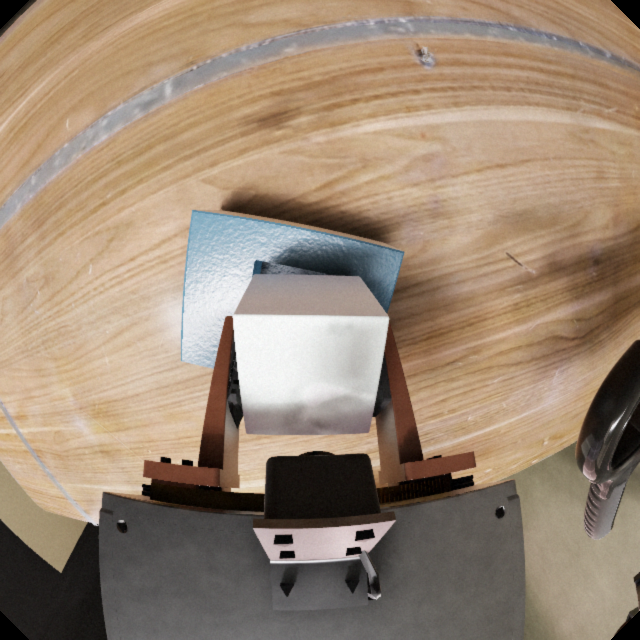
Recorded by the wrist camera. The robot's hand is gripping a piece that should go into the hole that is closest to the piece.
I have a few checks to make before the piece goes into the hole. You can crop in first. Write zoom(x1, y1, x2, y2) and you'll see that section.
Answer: zoom(180, 190, 410, 420)
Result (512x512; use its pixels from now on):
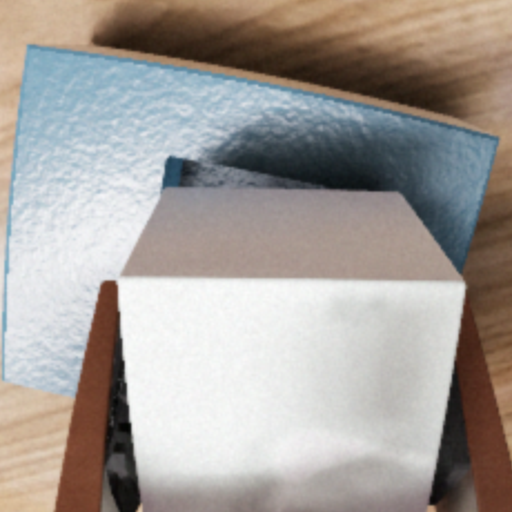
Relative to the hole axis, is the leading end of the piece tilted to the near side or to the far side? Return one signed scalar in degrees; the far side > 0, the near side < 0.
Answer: -3
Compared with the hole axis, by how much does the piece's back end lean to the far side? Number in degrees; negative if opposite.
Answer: +3
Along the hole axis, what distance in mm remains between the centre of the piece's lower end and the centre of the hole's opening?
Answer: 8 mm
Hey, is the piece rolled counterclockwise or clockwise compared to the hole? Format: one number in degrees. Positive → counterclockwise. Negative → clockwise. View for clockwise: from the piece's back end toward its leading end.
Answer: +10
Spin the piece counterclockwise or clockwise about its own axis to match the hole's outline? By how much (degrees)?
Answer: Clockwise, 10°
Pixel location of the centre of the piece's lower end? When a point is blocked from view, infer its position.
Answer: (280, 301)
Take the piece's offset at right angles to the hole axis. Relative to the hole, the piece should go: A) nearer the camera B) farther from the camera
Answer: B
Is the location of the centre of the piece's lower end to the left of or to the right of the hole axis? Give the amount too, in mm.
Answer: Right, 5 mm
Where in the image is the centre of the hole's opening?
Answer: (260, 292)
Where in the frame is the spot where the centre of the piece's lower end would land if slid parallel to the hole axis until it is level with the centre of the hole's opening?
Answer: (280, 289)
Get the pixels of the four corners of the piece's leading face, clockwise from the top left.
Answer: (163, 186), (401, 191), (380, 399), (173, 398)
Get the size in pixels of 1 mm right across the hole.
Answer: 4.1
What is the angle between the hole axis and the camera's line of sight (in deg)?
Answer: 21°
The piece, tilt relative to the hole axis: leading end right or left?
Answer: Left
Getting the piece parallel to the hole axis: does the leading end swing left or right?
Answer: Right
